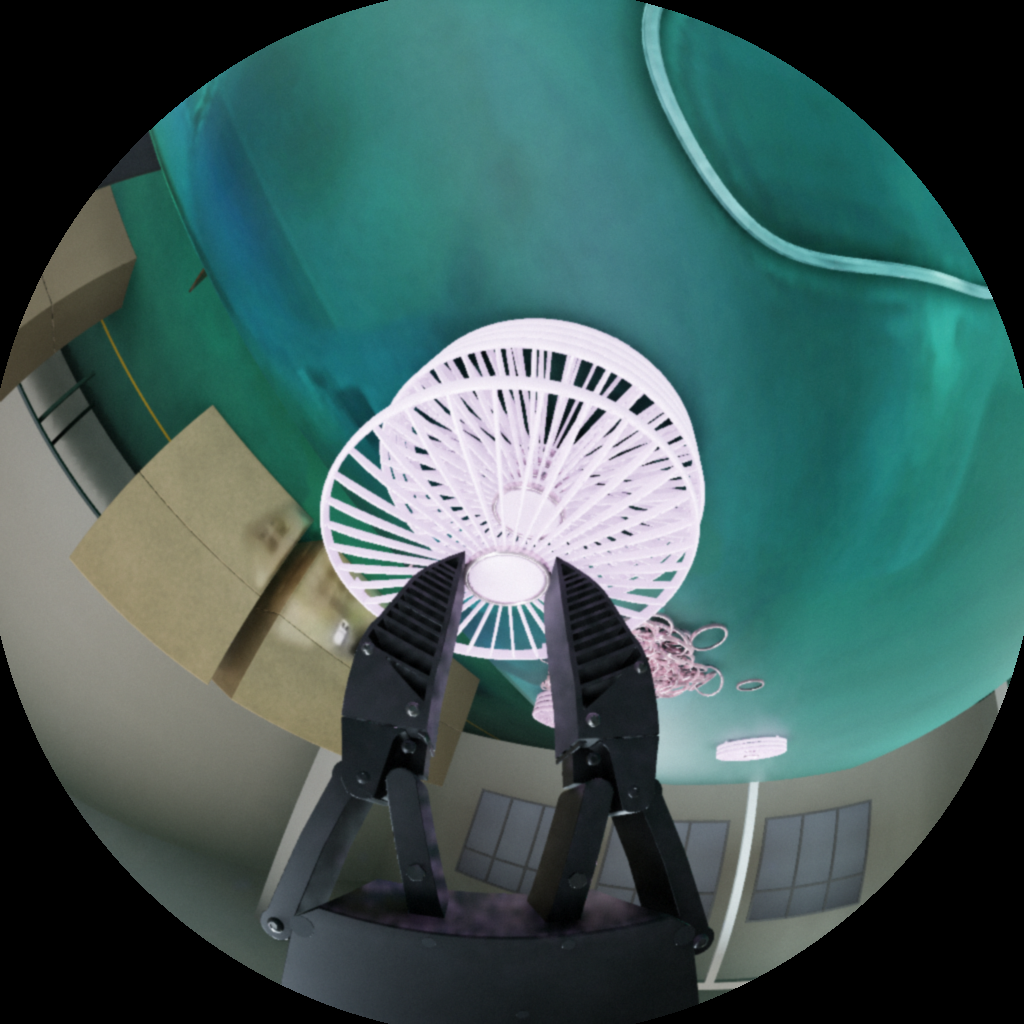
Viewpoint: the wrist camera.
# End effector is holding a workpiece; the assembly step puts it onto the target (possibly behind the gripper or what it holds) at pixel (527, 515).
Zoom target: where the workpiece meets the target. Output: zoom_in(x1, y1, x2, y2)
zoom_in(300, 310, 770, 780)
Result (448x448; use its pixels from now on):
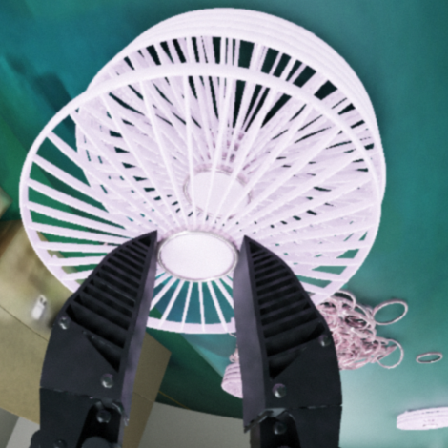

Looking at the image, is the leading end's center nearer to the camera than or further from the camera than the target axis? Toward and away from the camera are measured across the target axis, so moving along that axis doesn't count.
further

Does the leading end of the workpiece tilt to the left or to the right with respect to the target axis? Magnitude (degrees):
12° left

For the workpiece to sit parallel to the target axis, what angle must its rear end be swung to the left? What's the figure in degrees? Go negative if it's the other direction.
12

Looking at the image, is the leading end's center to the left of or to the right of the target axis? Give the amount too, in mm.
2 mm left

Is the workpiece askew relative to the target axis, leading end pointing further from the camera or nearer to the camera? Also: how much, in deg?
8° further

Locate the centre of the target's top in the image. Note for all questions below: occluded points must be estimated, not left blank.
(216, 196)

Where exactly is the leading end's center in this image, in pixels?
(198, 235)

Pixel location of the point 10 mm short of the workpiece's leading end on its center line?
(197, 254)

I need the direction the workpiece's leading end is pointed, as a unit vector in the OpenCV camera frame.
[0.03, -0.65, 0.76]

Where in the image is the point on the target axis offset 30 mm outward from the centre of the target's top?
(197, 252)

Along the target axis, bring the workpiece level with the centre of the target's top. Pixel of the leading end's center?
(211, 198)

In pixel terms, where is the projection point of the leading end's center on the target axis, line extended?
(204, 233)
